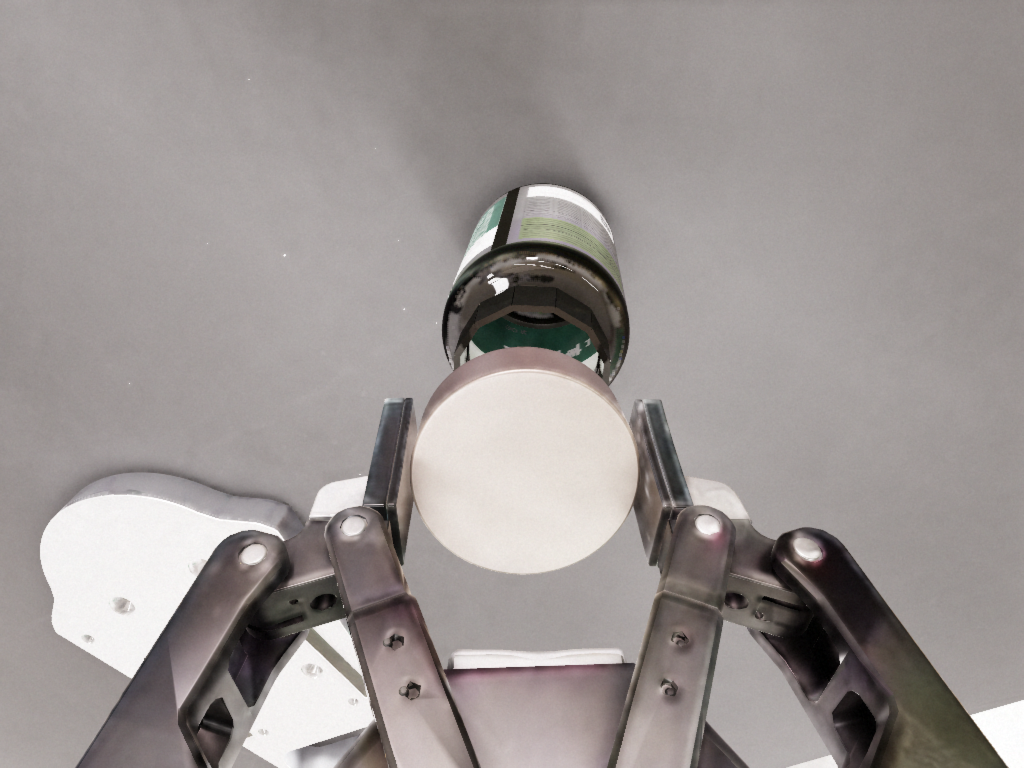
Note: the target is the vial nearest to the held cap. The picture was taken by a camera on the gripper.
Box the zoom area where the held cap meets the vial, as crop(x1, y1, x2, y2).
crop(350, 280, 680, 610)
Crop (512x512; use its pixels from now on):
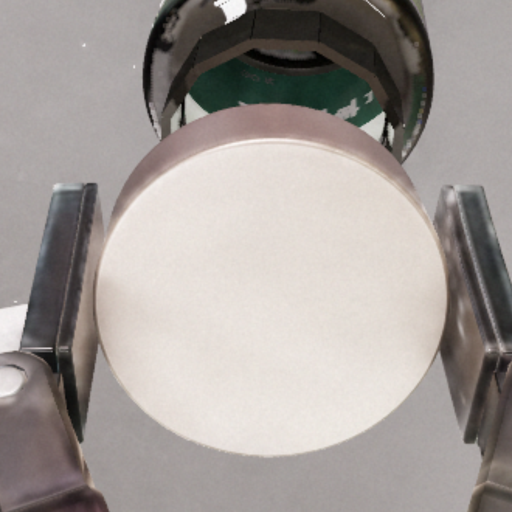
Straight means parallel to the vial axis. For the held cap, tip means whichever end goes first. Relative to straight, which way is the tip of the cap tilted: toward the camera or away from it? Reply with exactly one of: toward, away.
away
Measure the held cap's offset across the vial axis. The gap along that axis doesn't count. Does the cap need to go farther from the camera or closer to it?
Closer to the camera, by 2.0 mm.
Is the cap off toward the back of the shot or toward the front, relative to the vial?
Toward the back
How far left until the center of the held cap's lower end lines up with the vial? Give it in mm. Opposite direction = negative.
-0.5
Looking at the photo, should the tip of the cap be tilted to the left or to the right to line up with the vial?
To the right.
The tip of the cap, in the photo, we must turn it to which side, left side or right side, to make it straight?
right
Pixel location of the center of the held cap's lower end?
(268, 257)
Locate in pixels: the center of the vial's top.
(280, 150)
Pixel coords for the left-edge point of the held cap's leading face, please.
(106, 246)
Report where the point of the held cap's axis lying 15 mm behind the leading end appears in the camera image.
(271, 299)
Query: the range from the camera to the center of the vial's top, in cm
20.1 cm
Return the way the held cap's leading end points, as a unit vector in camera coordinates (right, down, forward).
[-0.02, -0.35, 0.94]
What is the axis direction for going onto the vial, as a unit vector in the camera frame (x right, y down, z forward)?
[0.07, -0.50, 0.86]
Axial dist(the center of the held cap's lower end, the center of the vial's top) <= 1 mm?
no
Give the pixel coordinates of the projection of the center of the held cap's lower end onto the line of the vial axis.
(271, 247)
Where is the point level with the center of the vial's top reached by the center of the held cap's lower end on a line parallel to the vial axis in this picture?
(277, 159)
